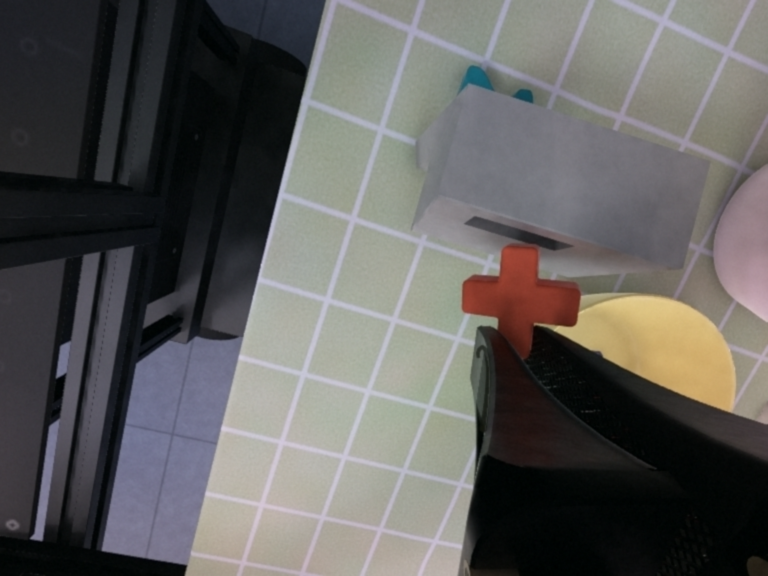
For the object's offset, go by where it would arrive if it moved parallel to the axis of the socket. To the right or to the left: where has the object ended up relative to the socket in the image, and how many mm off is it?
To the right, 2.1 mm
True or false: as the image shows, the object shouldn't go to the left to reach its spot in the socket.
False
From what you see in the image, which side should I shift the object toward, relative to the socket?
The left
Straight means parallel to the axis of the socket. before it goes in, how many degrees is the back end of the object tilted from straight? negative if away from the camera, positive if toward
-18°
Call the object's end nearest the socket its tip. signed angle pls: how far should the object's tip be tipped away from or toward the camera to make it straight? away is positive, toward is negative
+18°
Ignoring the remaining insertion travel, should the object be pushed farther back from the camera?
Yes.
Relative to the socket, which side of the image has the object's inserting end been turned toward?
Left
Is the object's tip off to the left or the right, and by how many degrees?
The left, 11°
